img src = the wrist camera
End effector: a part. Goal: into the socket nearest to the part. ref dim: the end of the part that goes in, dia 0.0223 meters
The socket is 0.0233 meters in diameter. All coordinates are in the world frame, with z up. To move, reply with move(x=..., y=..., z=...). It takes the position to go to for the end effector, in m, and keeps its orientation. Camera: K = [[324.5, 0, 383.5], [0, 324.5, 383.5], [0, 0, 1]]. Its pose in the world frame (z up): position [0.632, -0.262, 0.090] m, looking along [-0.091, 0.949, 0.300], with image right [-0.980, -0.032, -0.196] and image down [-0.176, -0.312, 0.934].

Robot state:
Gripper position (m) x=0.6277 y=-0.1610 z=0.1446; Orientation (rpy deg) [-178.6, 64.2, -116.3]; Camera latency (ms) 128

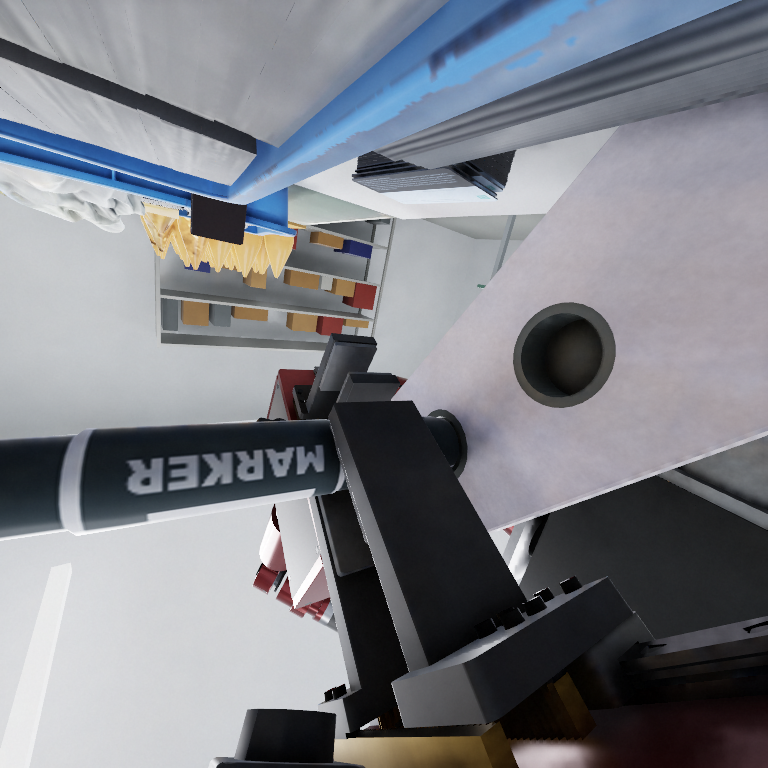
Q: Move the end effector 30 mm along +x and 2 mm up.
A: move(x=0.6577, y=-0.1610, z=0.1466)
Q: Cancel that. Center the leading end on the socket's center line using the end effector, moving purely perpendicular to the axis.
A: move(x=0.6283, y=-0.1597, z=0.1461)
